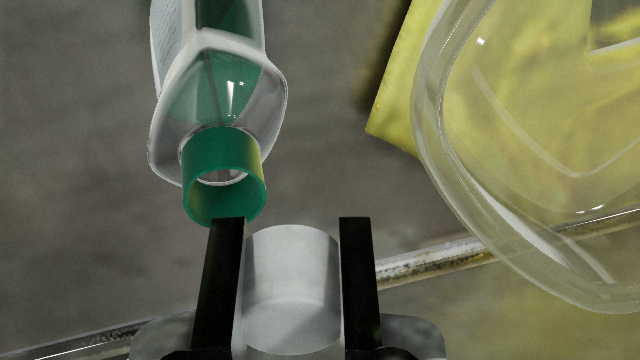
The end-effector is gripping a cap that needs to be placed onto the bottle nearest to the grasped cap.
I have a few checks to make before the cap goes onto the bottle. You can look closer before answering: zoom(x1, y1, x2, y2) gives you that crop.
zoom(160, 30, 490, 360)
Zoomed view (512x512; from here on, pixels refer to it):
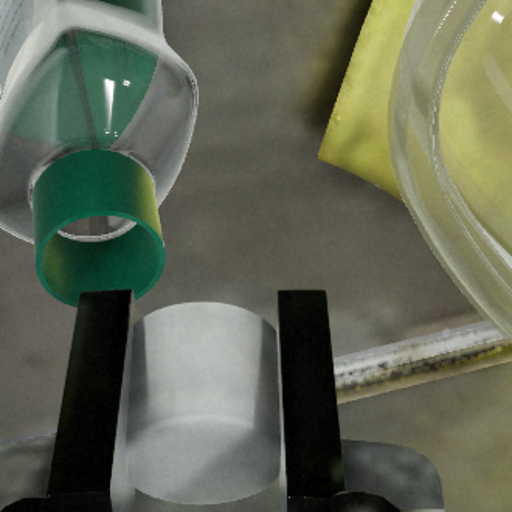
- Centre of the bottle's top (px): (101, 262)
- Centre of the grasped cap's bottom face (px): (201, 350)
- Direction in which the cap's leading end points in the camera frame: [-0.03, -0.75, 0.66]
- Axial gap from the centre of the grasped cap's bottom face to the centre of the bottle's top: 21.7 mm
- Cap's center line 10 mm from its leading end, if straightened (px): (211, 401)
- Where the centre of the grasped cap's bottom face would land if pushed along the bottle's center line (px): (182, 253)
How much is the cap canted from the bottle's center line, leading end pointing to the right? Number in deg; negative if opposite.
+8
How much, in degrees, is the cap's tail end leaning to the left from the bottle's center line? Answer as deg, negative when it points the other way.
+8
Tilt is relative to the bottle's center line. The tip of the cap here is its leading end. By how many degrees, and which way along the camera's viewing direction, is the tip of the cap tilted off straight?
9° toward the camera
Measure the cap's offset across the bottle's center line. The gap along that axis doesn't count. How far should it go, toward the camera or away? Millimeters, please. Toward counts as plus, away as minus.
+0.8 mm
